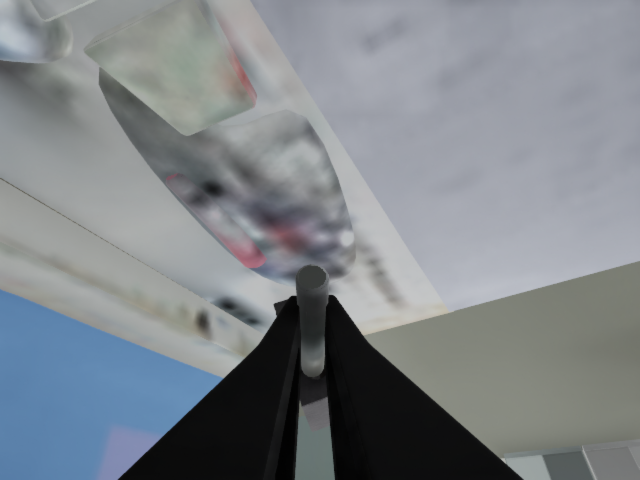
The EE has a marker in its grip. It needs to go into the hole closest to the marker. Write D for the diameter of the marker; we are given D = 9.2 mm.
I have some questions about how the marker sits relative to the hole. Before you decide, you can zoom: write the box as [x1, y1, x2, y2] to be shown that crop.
[270, 310, 370, 410]
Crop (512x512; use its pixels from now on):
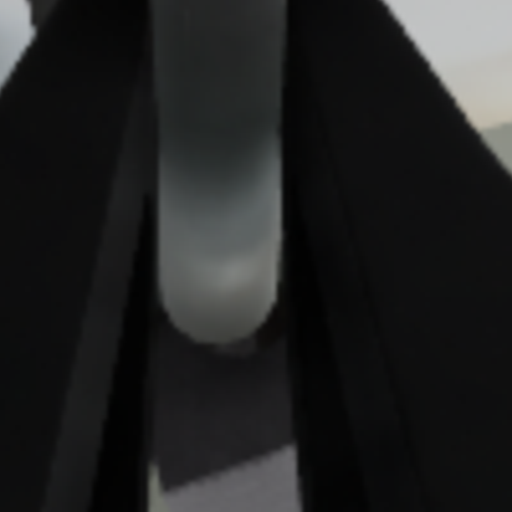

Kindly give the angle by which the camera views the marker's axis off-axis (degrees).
20 degrees

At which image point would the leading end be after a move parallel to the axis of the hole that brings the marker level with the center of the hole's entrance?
x=218, y=292

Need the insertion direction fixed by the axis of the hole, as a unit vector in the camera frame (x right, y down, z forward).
[0.07, 0.64, 0.77]

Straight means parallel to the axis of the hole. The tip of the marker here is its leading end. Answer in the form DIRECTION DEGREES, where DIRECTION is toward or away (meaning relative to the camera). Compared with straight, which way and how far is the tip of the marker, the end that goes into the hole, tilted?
away 2

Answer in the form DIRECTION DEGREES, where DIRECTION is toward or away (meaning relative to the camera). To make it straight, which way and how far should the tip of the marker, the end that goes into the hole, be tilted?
toward 2

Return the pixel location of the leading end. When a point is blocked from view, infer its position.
x=218, y=289

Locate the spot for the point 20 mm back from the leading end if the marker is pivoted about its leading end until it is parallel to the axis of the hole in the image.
x=192, y=185

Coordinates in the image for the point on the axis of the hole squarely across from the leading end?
x=237, y=287

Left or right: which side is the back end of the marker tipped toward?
Right

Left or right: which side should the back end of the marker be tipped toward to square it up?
Left

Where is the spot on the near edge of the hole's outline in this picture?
x=253, y=354

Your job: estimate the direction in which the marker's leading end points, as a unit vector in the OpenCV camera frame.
[-0.01, 0.64, 0.77]

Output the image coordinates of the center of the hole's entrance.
x=238, y=290

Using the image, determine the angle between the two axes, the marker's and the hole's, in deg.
5 degrees
